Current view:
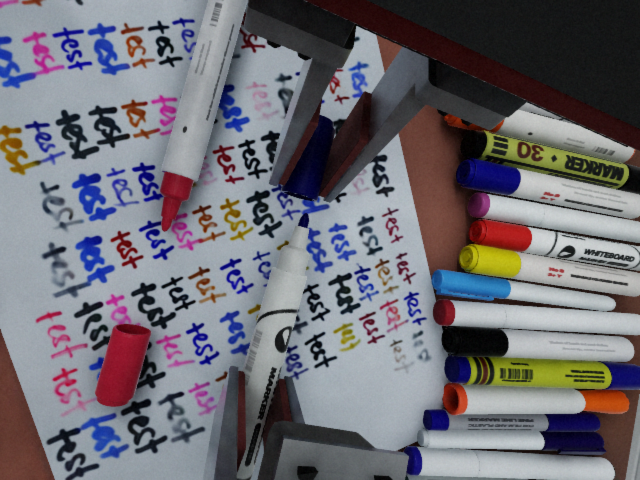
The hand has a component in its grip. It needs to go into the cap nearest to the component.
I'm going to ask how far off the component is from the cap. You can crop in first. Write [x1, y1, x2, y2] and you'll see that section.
[260, 180, 360, 280]
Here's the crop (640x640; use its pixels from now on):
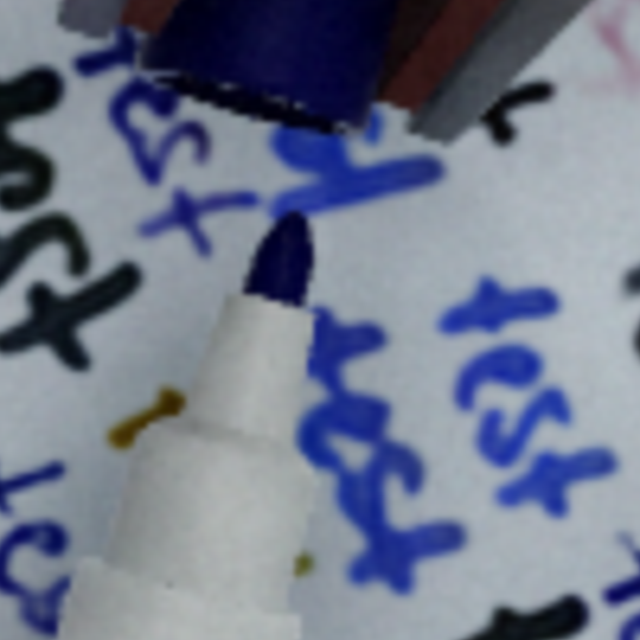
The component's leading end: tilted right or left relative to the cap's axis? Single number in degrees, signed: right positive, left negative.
+1
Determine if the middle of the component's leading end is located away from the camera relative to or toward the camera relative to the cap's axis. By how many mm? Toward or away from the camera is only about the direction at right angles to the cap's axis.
Unclear from this view: somewhere between 12.0 mm toward and 4.0 mm away. A closer look or another angle would help.
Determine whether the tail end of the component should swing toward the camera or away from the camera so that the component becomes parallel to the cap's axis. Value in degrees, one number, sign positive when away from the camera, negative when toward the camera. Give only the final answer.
+2
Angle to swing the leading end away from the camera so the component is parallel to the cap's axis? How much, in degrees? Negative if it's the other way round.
-2
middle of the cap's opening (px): (248, 104)
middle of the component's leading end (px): (298, 208)
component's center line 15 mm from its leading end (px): (239, 419)
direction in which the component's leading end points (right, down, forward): [0.27, -0.96, 0.05]
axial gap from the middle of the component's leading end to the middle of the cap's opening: 5.8 mm
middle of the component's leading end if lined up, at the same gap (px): (226, 186)
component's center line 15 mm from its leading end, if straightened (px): (241, 420)
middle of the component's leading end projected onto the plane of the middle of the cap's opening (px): (320, 127)
